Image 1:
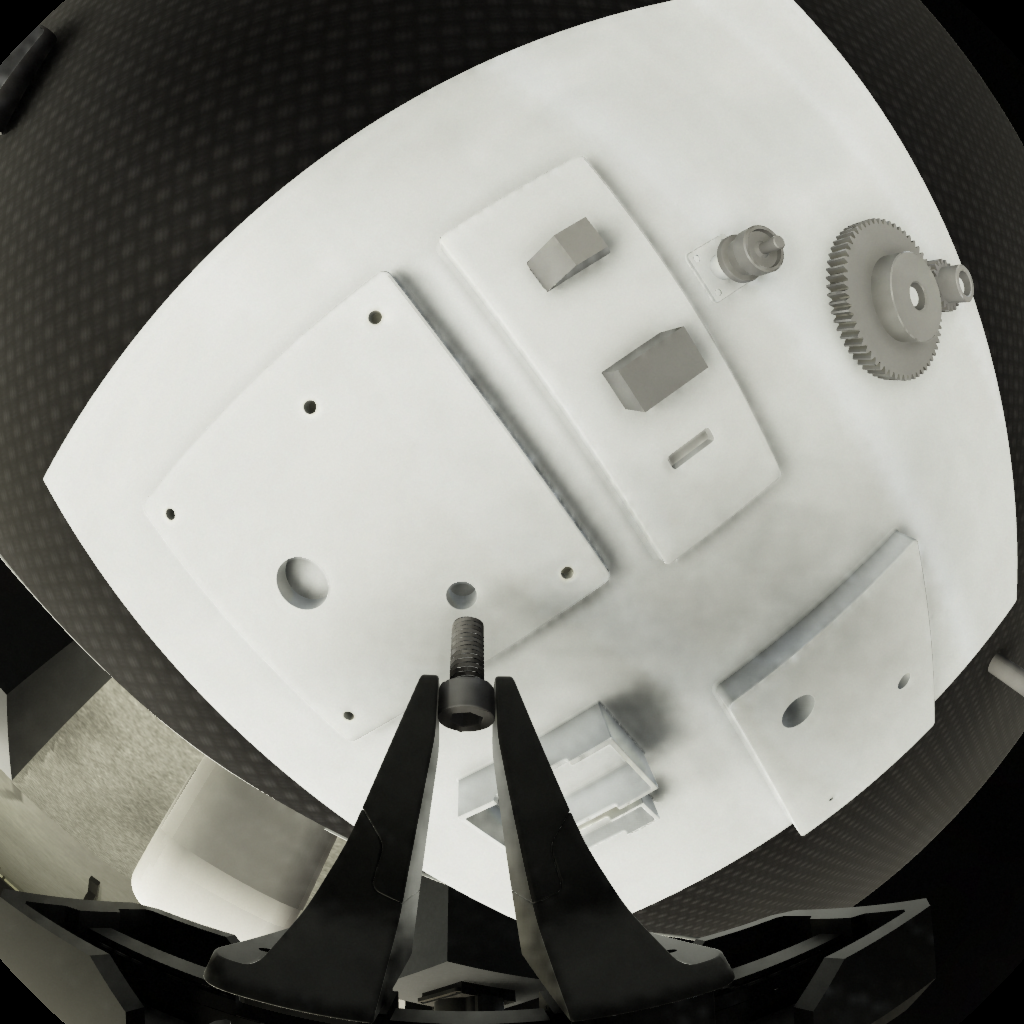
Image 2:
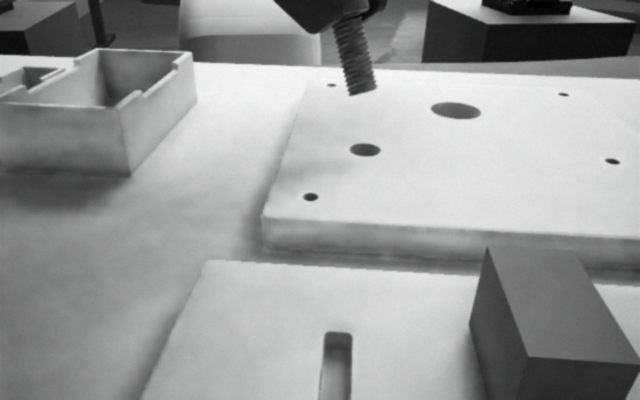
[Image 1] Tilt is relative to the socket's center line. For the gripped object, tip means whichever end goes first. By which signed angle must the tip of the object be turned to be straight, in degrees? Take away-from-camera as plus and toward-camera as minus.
+22.1°
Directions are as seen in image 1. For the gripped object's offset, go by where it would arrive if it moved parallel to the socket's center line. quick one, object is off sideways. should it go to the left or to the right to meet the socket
to the left
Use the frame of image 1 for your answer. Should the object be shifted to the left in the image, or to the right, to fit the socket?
It should be shifted to the left.
